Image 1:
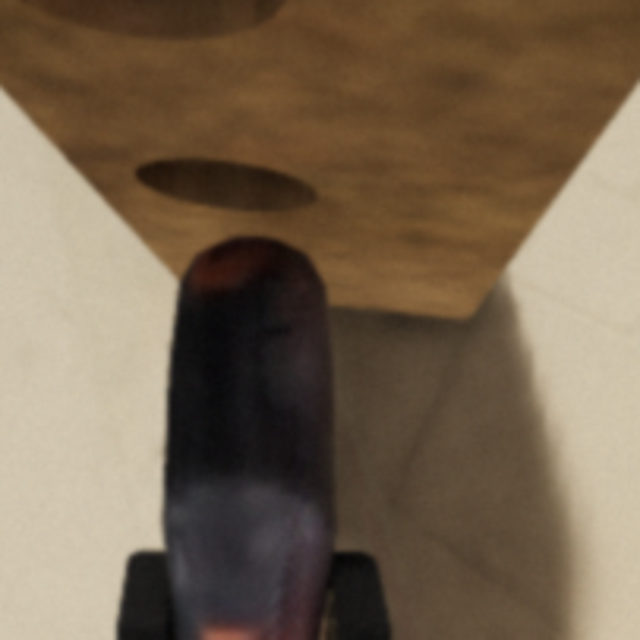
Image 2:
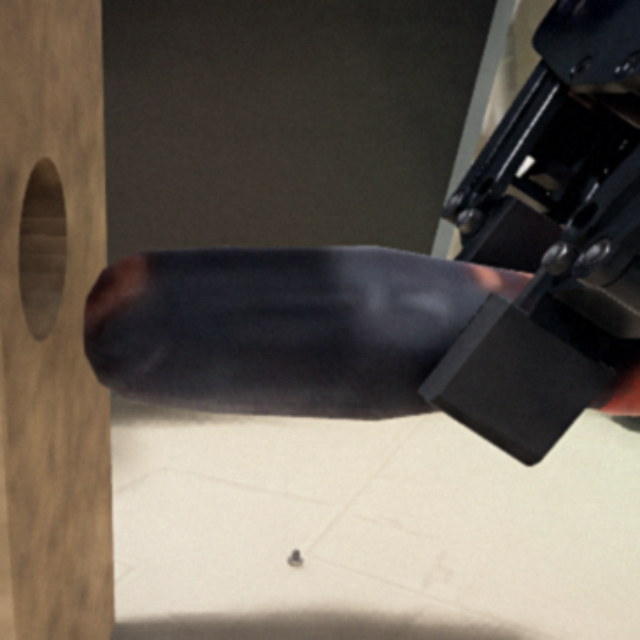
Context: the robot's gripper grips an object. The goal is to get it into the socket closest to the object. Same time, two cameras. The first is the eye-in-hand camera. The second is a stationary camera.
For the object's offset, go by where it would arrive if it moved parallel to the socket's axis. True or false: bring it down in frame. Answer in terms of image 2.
False
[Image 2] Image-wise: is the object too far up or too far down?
Too far down
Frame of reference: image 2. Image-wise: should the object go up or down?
Up
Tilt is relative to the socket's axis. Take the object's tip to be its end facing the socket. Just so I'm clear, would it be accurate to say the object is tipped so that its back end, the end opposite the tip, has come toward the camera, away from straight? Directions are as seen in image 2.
No
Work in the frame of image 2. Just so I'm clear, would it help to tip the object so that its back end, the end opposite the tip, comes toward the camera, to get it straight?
Yes
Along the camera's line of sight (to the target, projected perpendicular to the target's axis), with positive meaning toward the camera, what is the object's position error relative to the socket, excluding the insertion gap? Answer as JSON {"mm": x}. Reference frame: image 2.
{"mm": -7.6}
